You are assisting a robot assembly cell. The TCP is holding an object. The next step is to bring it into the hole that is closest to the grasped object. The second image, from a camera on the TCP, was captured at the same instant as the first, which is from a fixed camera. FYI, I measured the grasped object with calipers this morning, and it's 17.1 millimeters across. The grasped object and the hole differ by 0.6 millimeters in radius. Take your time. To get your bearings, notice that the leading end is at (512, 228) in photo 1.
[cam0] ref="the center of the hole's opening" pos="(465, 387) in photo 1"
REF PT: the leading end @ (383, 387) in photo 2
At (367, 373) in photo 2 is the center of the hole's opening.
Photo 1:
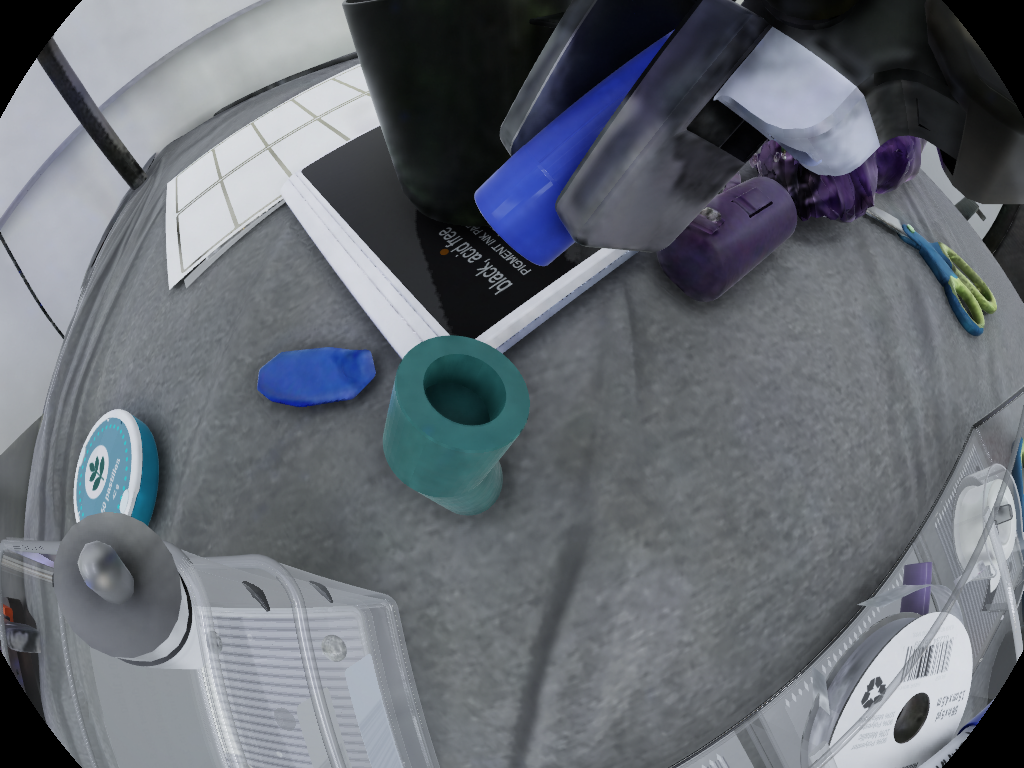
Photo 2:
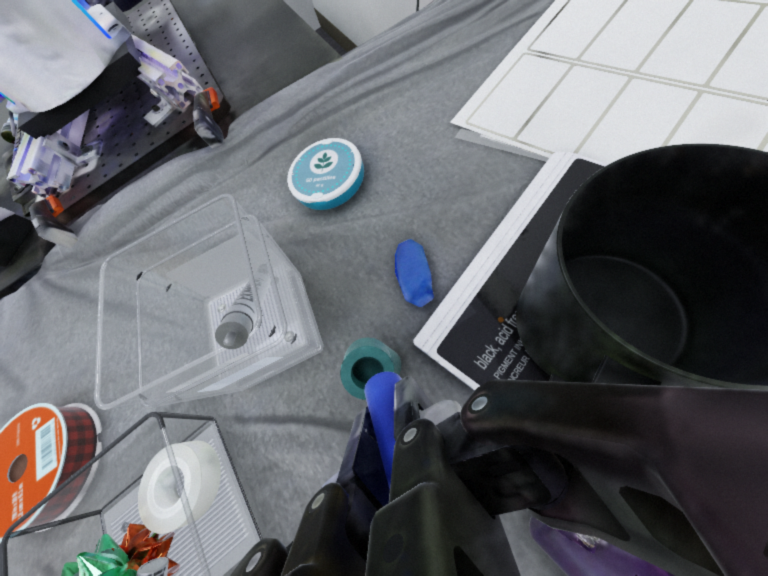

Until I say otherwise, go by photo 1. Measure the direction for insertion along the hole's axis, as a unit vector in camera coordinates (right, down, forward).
[-0.36, 0.57, 0.74]
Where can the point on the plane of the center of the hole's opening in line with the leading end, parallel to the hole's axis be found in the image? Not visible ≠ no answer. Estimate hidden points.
(456, 356)
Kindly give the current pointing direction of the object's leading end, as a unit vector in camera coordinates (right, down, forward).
[-0.70, 0.51, 0.50]
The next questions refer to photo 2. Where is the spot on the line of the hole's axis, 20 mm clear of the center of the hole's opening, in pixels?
(367, 385)
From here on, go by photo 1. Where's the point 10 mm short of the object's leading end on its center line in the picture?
(556, 187)
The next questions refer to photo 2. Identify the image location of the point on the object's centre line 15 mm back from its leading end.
(392, 414)
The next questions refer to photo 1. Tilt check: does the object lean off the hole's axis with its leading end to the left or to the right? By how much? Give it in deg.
left, 21.1 degrees
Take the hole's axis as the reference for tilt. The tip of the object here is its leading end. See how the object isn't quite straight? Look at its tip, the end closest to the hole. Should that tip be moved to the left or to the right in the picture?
Right
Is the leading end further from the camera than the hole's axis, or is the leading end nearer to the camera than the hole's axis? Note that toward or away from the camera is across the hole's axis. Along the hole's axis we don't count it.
further
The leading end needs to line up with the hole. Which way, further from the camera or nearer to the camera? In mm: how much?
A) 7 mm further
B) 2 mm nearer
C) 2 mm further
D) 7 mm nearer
D
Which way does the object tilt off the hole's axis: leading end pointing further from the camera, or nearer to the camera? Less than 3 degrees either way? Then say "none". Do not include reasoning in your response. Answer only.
nearer
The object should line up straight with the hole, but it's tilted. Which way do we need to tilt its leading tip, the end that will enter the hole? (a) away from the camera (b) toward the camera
a
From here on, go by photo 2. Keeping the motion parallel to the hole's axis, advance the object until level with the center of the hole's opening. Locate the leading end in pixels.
(380, 365)
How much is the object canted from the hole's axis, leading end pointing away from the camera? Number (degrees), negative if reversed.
-22.7
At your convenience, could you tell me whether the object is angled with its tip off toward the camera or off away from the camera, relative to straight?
Toward
